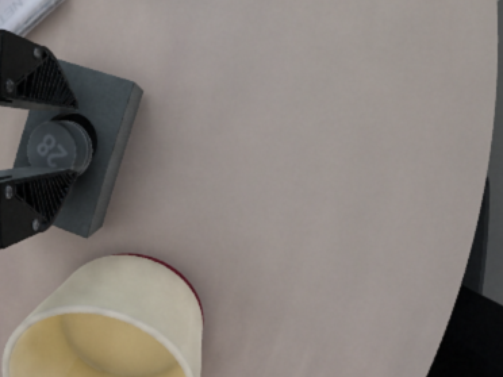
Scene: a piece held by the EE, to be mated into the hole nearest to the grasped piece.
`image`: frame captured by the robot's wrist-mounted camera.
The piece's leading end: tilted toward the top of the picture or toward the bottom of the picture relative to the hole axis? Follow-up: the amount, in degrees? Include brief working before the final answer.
Leading end at (66, 149)
10 mm back along its center line: (57, 150)
If it were straight, that would be at (60, 149)
The difference has a component of 0.6 px toward the bottom of the picture
At about 1.97 px/mm, that's 0.6 / 1.97 = 0.3 mm
Its tail end leans asin(0.3 / 10) = 2° that way, so its leading end points toward the top of the picture
Answer: 2° up

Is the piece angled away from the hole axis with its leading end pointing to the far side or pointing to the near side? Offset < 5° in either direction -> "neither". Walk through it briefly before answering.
If it were straight, the piece would be seen about 20° from end-on
It's seen about 29° from end-on
Its tail end leans 29 - 20 = 9° to the far side, so its leading end points to the near side
Answer: Near side
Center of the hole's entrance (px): (68, 141)
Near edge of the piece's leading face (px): (92, 150)
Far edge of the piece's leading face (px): (42, 148)
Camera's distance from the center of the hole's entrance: 21.4 cm
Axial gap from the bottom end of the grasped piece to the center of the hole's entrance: 3.9 mm
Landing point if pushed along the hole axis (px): (69, 149)
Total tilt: 9°
